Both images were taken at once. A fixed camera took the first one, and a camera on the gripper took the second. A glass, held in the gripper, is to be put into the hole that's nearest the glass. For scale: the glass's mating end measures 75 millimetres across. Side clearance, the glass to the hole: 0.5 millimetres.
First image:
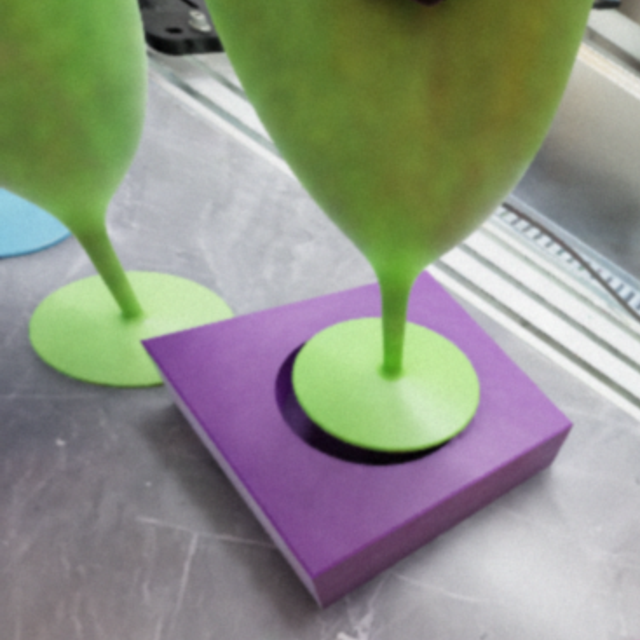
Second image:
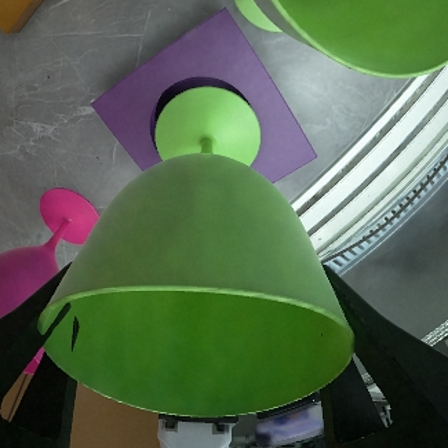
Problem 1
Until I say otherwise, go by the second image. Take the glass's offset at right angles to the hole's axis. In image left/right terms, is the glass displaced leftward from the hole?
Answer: No
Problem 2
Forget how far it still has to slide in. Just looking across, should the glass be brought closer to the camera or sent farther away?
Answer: closer
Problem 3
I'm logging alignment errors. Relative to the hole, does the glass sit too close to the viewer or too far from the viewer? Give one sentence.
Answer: It sits too far from the viewer.
